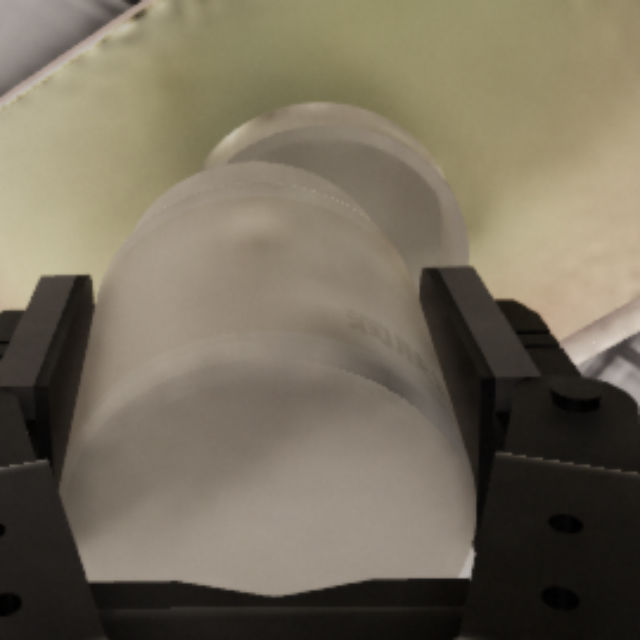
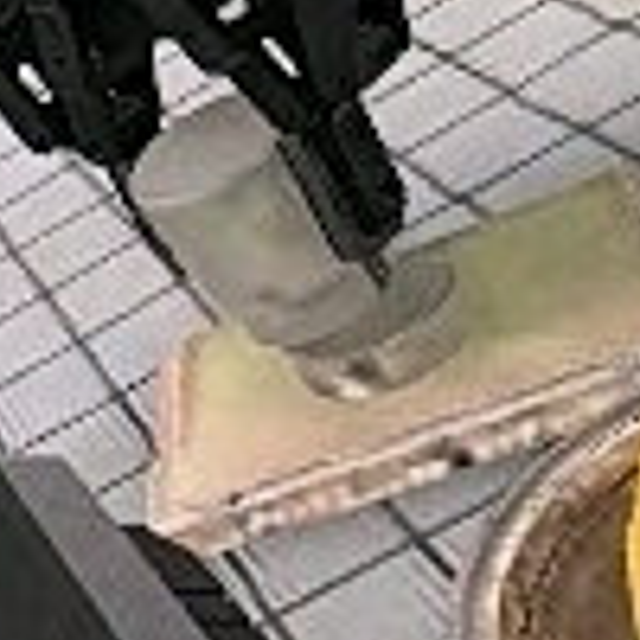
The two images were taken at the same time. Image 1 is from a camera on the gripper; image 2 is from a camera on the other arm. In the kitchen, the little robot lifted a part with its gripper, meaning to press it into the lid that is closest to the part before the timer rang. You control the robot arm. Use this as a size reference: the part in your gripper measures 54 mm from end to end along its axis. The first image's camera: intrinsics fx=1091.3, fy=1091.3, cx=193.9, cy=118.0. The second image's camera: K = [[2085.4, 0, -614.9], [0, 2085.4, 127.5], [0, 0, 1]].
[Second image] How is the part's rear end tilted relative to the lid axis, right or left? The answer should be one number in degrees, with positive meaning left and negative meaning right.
3
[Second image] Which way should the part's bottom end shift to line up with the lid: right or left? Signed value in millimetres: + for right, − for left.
8.5
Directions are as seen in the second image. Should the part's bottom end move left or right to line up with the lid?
Right
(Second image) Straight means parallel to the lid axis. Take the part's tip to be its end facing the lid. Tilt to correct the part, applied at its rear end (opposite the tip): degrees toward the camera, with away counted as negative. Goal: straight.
-3°
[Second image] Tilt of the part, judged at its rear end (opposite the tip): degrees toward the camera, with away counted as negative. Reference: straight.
3°
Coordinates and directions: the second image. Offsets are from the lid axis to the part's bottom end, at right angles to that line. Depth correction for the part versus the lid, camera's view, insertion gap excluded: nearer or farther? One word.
nearer
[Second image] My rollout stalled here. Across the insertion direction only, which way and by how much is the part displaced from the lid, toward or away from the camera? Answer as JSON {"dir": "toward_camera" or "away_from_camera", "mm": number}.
{"dir": "away_from_camera", "mm": 7.6}
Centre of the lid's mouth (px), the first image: (323, 262)
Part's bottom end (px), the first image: (254, 282)
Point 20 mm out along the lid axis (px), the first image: (335, 322)
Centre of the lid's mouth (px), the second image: (365, 306)
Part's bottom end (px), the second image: (317, 293)
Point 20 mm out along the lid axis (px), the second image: (327, 246)
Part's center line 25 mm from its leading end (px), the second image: (266, 223)
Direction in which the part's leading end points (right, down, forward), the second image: [0.62, 0.76, 0.20]
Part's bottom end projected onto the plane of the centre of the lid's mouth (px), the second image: (327, 310)
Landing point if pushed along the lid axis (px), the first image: (253, 267)
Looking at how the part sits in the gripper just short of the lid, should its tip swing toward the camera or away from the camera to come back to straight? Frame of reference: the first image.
Its tip should swing 5° away from the camera.
